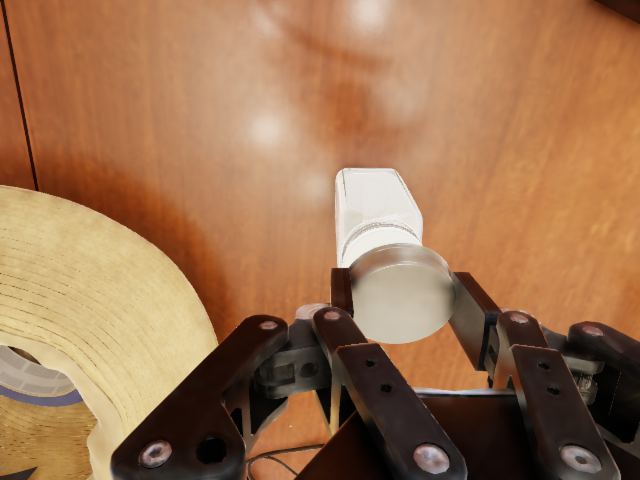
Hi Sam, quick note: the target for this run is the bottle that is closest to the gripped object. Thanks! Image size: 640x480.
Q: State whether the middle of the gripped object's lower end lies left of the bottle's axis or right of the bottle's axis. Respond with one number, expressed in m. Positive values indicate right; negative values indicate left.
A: 0.0023

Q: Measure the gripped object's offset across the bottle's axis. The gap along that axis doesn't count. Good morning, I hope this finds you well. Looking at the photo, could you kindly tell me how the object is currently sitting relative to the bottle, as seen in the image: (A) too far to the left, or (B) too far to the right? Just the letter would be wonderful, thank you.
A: B

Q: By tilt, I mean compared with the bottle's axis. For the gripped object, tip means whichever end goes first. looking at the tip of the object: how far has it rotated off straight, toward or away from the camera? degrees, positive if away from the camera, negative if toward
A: -9.5°

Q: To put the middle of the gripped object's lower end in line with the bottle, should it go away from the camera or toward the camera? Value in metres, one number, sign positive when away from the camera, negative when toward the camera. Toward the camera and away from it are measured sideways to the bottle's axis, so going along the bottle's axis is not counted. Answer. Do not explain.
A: 0.0043

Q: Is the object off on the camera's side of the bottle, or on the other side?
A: the camera's side

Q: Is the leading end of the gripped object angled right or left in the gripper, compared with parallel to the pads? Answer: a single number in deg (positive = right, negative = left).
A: -0.1
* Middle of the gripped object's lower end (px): (395, 286)
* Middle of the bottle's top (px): (385, 270)
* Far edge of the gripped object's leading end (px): (406, 324)
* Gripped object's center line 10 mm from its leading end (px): (399, 303)
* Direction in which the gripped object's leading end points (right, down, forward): [0.00, -0.56, 0.83]
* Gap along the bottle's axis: 0.0227 m
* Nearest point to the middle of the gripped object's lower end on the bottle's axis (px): (392, 296)
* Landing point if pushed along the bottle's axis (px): (388, 261)
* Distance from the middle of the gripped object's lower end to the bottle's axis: 0.0049 m
